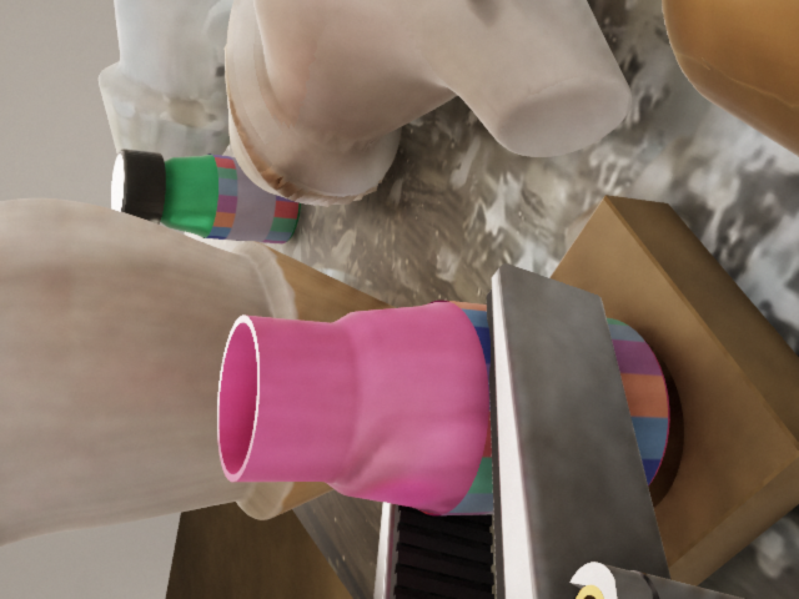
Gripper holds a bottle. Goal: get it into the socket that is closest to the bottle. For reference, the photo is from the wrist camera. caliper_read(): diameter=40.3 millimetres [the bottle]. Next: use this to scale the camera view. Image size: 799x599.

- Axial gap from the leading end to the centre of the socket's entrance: 3.8 mm

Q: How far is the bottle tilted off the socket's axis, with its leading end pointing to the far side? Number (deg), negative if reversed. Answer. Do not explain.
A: -4

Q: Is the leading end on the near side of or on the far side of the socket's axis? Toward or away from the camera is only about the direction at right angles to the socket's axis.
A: Near side

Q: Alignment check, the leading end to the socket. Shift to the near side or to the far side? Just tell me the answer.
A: Far side
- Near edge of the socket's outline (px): (683, 417)
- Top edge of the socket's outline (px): (597, 326)
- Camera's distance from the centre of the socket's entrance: 18.0 cm
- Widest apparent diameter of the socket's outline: 195 px
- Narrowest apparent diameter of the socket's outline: 138 px
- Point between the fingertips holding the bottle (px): (487, 365)
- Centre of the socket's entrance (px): (606, 421)
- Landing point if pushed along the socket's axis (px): (618, 412)
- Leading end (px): (605, 413)
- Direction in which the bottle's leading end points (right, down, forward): [0.90, 0.09, 0.42]
